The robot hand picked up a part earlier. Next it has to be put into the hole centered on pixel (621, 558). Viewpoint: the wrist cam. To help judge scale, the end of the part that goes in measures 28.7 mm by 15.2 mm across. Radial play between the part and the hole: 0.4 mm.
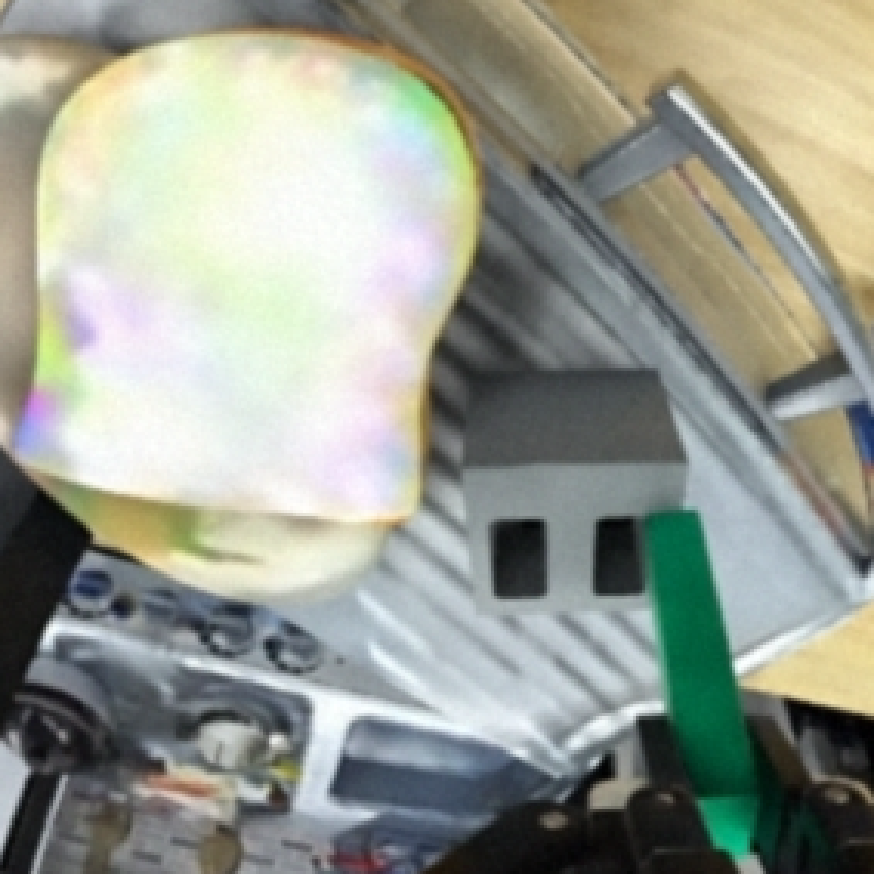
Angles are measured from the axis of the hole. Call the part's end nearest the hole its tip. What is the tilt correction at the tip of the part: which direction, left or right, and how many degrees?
Left, 2°

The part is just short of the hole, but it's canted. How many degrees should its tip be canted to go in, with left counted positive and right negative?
+2°

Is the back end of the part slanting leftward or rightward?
It slants leftward.

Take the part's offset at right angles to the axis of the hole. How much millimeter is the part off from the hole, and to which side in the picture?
14.7 mm to the right

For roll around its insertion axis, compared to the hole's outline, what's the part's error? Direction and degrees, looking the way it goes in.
Counterclockwise 7°

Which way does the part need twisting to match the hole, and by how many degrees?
Clockwise, 7°
